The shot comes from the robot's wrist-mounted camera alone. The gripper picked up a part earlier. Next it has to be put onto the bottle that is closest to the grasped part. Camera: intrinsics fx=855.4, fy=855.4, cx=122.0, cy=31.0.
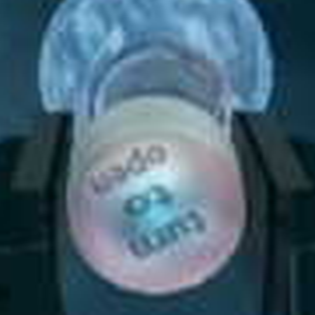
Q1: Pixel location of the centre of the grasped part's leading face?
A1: (153, 175)

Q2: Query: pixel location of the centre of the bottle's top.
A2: (160, 134)

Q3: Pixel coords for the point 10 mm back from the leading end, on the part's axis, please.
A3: (155, 198)

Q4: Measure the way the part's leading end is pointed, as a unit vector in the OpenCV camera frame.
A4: [0.00, -0.23, 0.97]

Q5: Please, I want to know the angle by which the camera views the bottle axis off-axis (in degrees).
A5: 21

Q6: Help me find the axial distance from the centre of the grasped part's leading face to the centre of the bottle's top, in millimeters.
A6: 25.2

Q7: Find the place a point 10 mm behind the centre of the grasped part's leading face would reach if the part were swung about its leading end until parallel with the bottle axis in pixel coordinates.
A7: (154, 199)

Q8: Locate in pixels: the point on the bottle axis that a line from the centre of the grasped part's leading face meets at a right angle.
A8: (164, 184)

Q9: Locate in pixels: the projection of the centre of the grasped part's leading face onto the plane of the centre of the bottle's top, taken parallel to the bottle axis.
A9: (150, 126)
